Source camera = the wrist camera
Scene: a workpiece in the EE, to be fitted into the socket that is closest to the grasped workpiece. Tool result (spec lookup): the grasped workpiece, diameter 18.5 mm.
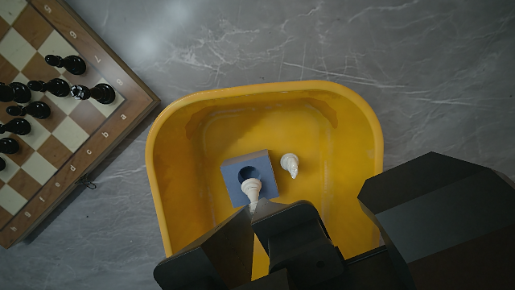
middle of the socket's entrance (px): (249, 176)
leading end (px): (251, 184)
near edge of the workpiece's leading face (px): (252, 177)
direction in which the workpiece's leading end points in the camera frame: [-0.19, -0.60, 0.78]
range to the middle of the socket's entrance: 17.8 cm
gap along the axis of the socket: 4.8 mm
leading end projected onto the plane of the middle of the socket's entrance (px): (251, 182)
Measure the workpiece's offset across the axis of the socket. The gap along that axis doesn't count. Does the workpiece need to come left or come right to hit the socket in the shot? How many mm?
Left, 2.5 mm
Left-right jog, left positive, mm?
2.5 mm
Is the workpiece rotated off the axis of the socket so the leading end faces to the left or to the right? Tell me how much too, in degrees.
left, 14 degrees
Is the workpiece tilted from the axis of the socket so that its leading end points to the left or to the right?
left
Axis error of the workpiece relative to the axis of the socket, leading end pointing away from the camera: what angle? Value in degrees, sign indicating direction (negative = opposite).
-24
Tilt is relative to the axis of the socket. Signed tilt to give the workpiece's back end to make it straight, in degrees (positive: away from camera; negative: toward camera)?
-24°
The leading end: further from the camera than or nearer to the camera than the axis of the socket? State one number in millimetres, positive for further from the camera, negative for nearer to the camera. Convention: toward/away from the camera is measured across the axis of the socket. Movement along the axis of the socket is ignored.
5.5
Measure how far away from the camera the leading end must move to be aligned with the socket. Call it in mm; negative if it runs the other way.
-5.5
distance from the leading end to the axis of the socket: 6.0 mm
